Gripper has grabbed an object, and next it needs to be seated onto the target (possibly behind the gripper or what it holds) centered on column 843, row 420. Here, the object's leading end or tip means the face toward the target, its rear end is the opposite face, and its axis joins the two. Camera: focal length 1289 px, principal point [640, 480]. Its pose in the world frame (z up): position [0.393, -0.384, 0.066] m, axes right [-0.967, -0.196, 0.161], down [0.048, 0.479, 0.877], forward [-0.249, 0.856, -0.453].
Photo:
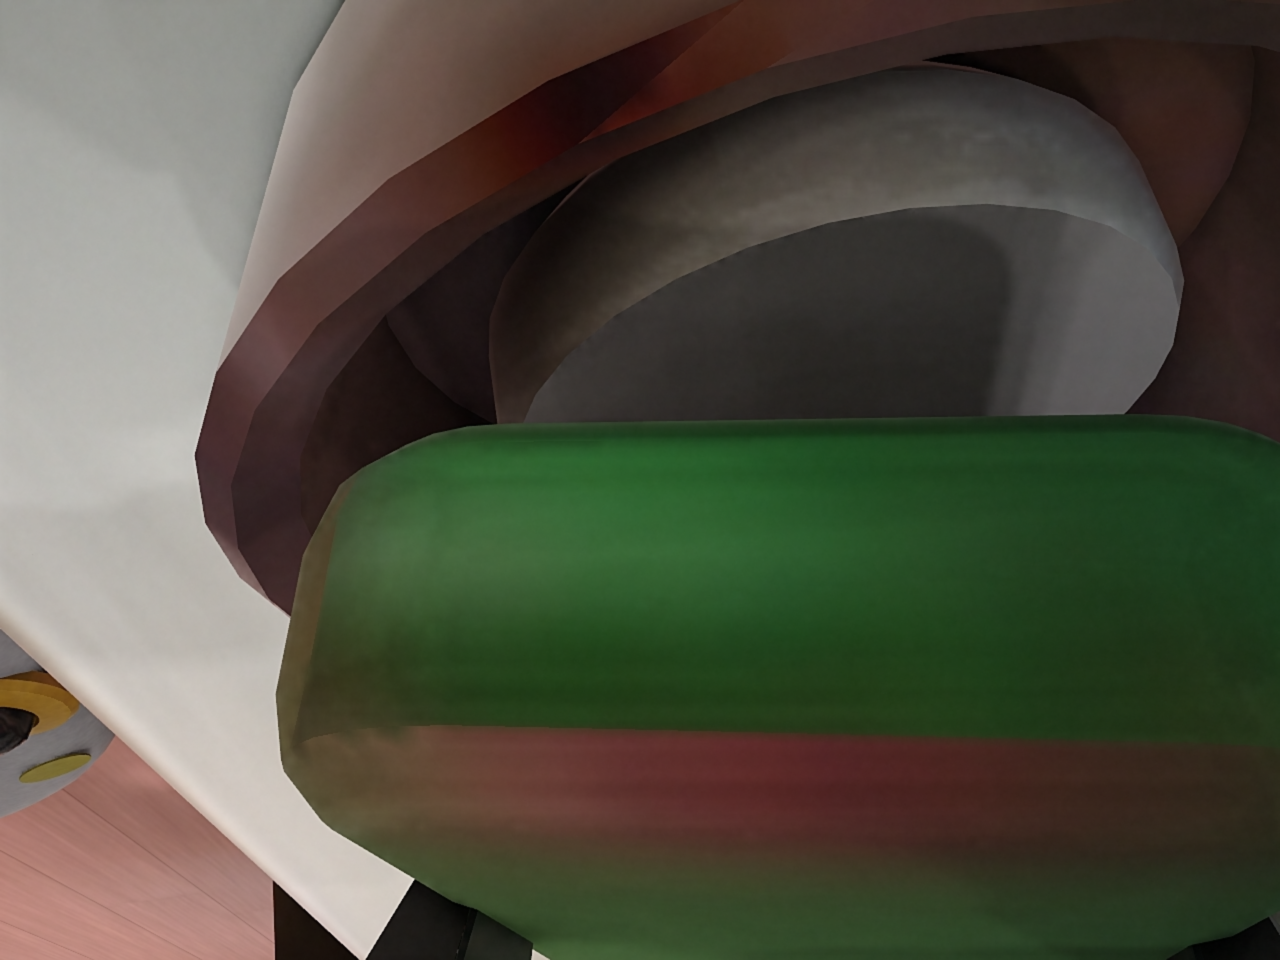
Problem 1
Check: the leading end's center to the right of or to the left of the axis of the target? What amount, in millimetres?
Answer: Left, 5.6 mm
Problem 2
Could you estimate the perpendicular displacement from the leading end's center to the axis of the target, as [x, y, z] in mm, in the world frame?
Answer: [-5.0, -2.5, 0.0]
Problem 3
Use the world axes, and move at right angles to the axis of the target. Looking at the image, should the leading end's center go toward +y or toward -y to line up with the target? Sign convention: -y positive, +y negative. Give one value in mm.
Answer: 2.5
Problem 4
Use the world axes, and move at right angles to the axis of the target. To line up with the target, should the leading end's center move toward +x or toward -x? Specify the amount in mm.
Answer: -x, 5.0 mm
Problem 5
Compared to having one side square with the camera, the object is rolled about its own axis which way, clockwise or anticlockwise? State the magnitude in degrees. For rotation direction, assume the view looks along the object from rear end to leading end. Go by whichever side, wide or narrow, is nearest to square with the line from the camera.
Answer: Anticlockwise, 1°
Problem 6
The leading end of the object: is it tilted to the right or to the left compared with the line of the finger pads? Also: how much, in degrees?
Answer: 0°
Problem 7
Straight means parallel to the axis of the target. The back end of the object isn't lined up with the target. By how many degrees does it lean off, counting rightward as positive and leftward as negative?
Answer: -13°
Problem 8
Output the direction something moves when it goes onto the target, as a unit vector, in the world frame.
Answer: [0.00, 0.00, -1.00]
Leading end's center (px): [827, 697]
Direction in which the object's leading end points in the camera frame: [0.06, -0.89, 0.45]
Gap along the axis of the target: 19.0 mm
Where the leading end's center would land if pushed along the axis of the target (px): [766, 441]
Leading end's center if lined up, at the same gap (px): [912, 677]
